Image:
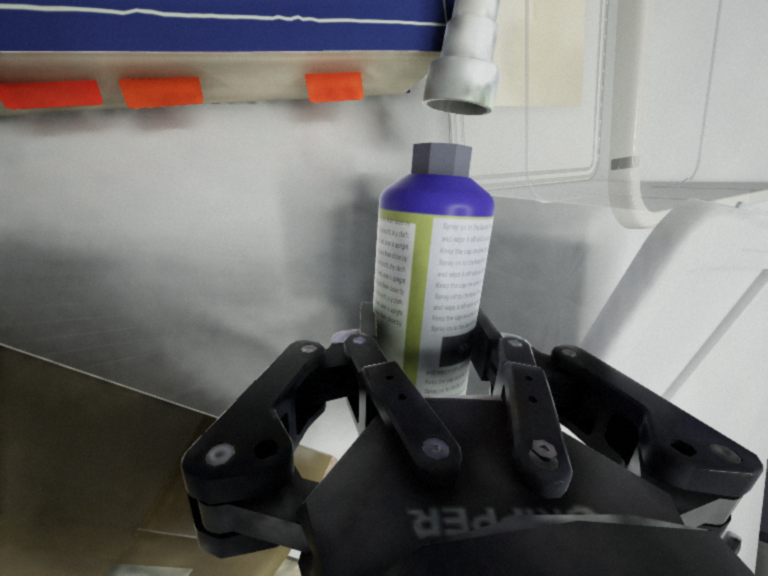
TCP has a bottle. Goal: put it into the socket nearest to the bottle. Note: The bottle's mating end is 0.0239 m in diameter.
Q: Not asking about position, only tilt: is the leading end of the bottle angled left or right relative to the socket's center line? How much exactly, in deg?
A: Left, 5°
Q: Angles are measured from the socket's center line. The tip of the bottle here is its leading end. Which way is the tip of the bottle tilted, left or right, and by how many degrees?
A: Left, 5 degrees
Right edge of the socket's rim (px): (487, 111)
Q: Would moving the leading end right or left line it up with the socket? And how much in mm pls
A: Right, 3 mm
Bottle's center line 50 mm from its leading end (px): (429, 262)
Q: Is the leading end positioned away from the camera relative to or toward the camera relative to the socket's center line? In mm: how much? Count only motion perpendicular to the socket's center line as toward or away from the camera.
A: Toward, 14 mm
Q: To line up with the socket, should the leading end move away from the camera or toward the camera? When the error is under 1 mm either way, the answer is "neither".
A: Away
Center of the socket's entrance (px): (456, 107)
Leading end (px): (441, 146)
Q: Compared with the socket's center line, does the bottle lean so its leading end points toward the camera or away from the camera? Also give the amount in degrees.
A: Away, 2°
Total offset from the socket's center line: 14 mm
